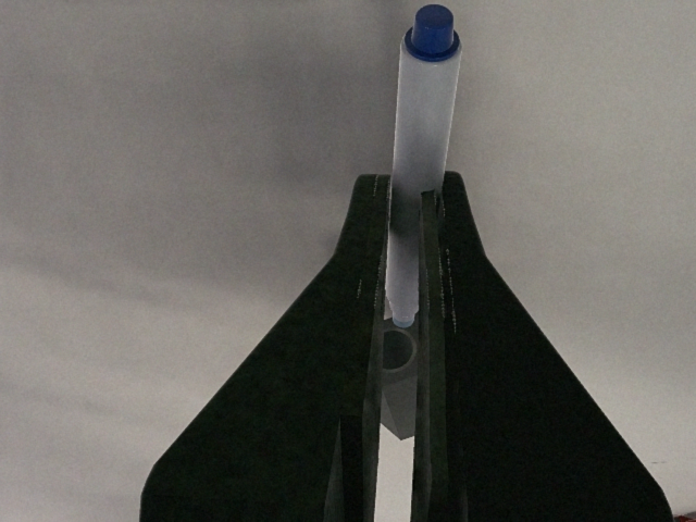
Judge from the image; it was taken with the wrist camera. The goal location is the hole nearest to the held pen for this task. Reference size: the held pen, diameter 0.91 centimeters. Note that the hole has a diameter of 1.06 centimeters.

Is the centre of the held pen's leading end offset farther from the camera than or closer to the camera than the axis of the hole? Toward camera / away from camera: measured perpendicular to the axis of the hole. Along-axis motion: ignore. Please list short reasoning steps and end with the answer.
Leading end at (402, 326), hole at (391, 349)
Gap along the axis ≈ 7.6 mm
Pushed straight in, it lands at (406, 341)
Its miss has a component of 3.7 px farther from the camera
Scale that way ≈ 3.61 px/mm
Offset = 3.7 / 3.61 = 1.0 mm
=> farther
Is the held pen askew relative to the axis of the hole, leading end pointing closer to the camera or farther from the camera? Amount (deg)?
3° farther
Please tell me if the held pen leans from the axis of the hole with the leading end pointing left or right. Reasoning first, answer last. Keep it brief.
Leading end at (402, 326)
50 mm back along its center line: (416, 194)
If it were straight, that would be at (367, 195)
The difference has a component of 47.1 px right
At about 5.46 px/mm, that's 47.1 / 5.46 = 8.6 mm
Its tail end leans asin(8.6 / 50) = 10° that way, so its leading end points left
=> left
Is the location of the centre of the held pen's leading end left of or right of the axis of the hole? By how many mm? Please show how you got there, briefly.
Leading end at (402, 326), hole at (391, 349)
Gap along the axis ≈ 7.6 mm
Pushed straight in, it lands at (406, 341)
Its miss has a component of 16.6 px right
Scale that way ≈ 4.08 px/mm
Offset = 16.6 / 4.08 = 4.1 mm
=> 4.1 mm right
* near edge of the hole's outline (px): (396, 368)
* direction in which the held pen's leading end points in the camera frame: [0.01, 0.55, 0.83]
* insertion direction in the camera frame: [0.19, 0.55, 0.81]
